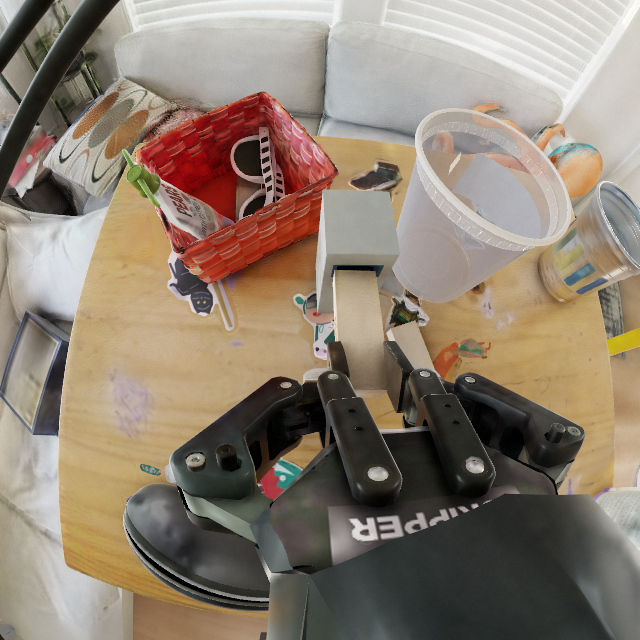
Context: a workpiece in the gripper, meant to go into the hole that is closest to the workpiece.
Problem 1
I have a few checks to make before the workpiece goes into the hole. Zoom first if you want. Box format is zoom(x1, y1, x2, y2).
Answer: zoom(260, 200, 490, 430)
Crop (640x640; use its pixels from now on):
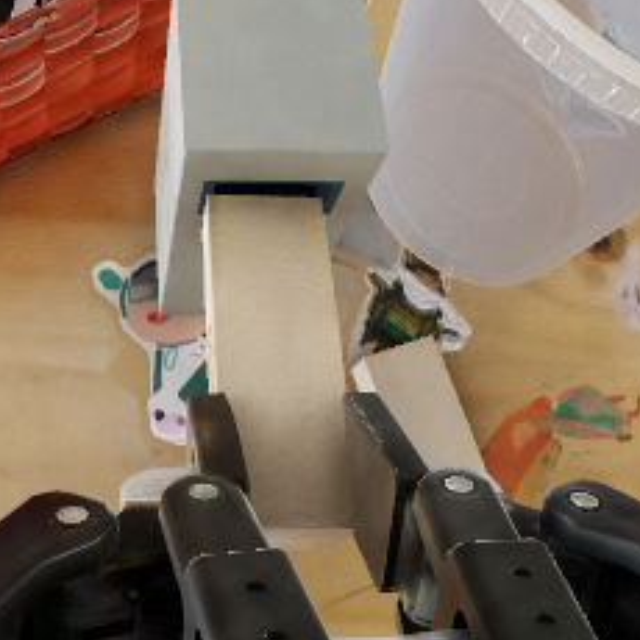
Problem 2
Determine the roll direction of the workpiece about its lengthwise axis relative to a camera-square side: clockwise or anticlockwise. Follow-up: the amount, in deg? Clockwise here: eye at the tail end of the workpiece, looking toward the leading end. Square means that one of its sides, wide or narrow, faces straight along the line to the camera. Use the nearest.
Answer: 10° clockwise
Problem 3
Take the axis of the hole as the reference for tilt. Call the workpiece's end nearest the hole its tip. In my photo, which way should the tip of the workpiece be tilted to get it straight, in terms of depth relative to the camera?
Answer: Toward the camera
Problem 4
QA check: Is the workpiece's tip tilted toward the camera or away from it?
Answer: The tip is tilted 13° away from the camera.
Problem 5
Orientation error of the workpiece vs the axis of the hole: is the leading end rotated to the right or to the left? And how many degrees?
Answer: 0°
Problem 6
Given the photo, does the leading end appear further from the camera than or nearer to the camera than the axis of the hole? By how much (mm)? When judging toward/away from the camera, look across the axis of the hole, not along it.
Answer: 0.0 mm
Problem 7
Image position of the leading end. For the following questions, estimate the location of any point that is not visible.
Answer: (260, 213)
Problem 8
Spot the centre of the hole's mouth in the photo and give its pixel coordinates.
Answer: (269, 198)
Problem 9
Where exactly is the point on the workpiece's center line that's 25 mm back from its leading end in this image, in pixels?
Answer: (269, 310)
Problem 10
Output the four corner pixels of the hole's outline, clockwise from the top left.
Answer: (215, 183), (333, 184), (319, 212), (208, 212)
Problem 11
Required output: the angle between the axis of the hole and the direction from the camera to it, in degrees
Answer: 65
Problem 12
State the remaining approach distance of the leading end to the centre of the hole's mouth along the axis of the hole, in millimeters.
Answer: 3.7 mm
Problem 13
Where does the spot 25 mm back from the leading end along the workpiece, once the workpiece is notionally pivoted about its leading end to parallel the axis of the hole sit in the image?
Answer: (269, 321)
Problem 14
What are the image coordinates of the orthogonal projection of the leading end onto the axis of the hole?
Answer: (271, 213)
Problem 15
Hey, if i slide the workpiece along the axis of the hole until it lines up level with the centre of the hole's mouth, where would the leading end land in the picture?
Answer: (259, 199)
